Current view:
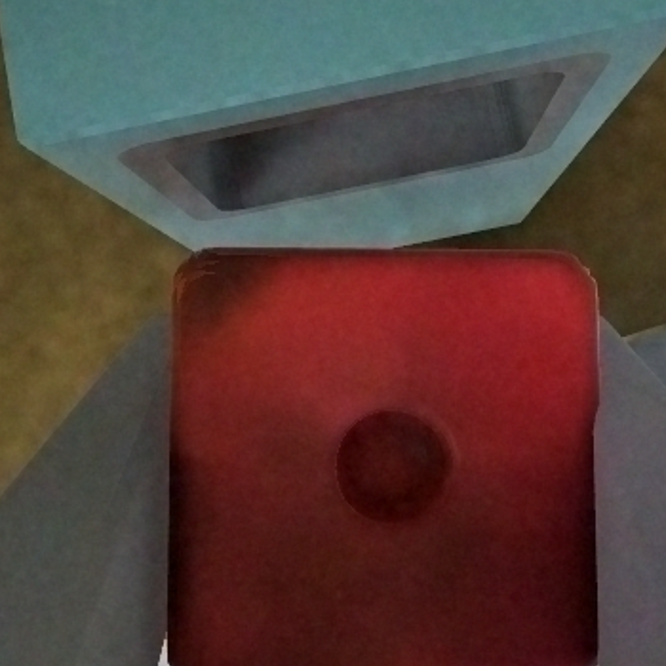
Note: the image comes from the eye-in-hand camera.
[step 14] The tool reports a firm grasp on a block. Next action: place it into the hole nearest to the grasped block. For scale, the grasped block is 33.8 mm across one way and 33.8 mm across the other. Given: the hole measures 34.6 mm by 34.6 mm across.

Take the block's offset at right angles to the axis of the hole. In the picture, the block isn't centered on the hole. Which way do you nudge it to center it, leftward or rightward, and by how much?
Rightward, 2.2 mm
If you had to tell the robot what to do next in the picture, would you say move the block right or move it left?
I'd say move it right.
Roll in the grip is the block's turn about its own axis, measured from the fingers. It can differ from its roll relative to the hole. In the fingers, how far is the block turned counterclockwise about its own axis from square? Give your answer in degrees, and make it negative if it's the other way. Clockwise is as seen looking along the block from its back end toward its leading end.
-7
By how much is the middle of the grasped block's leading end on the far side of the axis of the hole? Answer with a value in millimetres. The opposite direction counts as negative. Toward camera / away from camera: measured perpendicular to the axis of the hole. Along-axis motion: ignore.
-4.9
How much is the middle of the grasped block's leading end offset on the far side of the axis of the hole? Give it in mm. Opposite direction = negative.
-4.9
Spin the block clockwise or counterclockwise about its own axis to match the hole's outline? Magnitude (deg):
counterclockwise, 8°
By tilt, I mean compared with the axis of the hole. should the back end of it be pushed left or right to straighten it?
right
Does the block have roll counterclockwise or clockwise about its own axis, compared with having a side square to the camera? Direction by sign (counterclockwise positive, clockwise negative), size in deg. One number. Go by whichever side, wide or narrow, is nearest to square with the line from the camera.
-7
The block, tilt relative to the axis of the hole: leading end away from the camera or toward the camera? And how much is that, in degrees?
toward, 1°
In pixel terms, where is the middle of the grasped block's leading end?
(365, 263)
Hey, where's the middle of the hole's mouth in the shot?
(367, 152)
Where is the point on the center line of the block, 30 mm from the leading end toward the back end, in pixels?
(366, 598)
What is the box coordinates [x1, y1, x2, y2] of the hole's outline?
[157, 66, 570, 213]
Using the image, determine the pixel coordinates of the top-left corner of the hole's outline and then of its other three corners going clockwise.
(157, 151), (570, 66), (521, 153), (222, 213)
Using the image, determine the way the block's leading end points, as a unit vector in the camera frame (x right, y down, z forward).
[0.00, -0.99, 0.11]
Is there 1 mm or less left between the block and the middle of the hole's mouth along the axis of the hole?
no
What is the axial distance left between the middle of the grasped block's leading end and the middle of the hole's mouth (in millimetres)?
11.2 mm
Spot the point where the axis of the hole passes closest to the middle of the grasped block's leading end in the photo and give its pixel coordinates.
(389, 264)
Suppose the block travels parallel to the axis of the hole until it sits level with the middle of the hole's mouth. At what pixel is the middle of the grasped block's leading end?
(342, 146)
